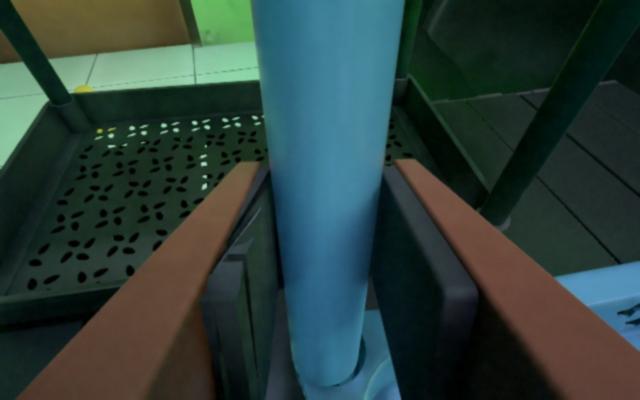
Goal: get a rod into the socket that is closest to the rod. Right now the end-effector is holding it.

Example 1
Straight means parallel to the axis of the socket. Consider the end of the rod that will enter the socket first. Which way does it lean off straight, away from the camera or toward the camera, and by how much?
Toward the camera, 16°

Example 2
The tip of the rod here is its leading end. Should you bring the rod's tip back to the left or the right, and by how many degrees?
The left, 3°

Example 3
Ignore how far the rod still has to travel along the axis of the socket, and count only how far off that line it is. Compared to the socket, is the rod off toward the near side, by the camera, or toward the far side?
Toward the near side, 4.1 mm.

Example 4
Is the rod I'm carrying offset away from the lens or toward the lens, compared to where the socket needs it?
It's offset toward the lens.

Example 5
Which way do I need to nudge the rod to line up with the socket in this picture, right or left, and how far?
Right, 1.9 mm
